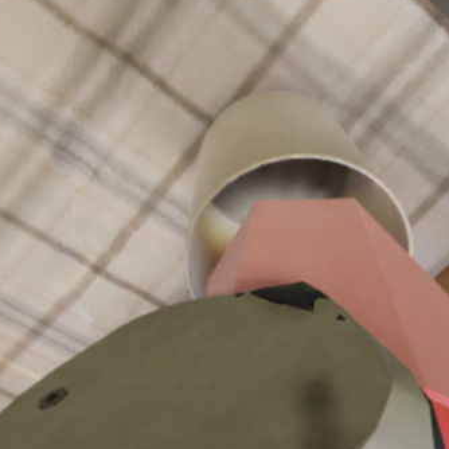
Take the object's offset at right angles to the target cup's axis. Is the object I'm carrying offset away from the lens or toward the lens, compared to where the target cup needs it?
It's offset toward the lens.
